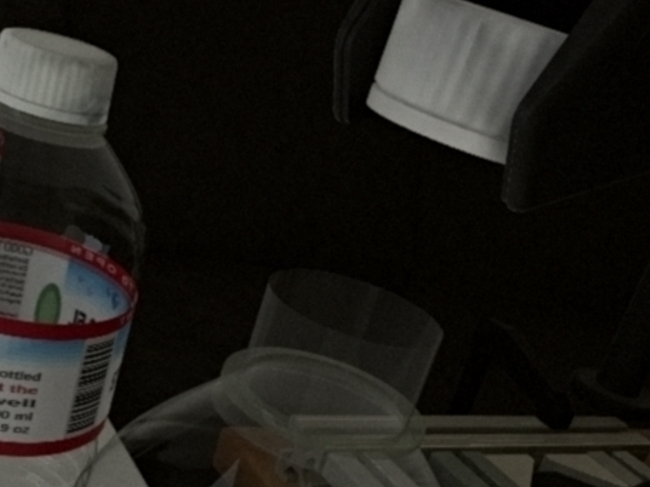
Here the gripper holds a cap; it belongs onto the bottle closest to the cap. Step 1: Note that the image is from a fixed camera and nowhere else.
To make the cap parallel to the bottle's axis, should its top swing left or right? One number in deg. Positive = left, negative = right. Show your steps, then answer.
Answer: Leading end at (473, 136)
10 mm back along its center line: (504, 57)
If it were straight, that would be at (503, 57)
The difference has a component of 1.4 px right
At about 8.23 px/mm, that's 1.4 / 8.23 = 0.2 mm
Its top leans asin(0.2 / 10) = 1° that way, so its leading end points left
Final answer: +1
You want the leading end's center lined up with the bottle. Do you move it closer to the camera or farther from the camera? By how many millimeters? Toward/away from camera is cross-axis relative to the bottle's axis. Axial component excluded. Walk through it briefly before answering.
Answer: Leading end at (473, 136), bottle at (325, 393)
Gap along the axis ≈ 38.3 mm
Pushed straight on, it lands at (373, 398)
Its miss has a component of 11.8 px farther from the camera
Scale that way ≈ 2.7 px/mm
Offset = 11.8 / 2.7 = 4.4 mm
Final answer: Closer, 4.4 mm
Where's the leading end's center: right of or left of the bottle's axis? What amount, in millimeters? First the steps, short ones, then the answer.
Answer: Leading end at (473, 136), bottle at (325, 393)
Gap along the axis ≈ 38.3 mm
Pushed straight on, it lands at (373, 398)
Its miss has a component of 47.0 px right
Scale that way ≈ 7.11 px/mm
Offset = 47.0 / 7.11 = 6.6 mm
Final answer: Right, 6.6 mm
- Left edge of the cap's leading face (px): (367, 100)
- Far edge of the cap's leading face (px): (475, 123)
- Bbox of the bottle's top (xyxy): [222, 345, 426, 450]
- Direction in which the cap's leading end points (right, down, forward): [-0.28, 0.86, 0.43]
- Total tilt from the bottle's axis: 1°
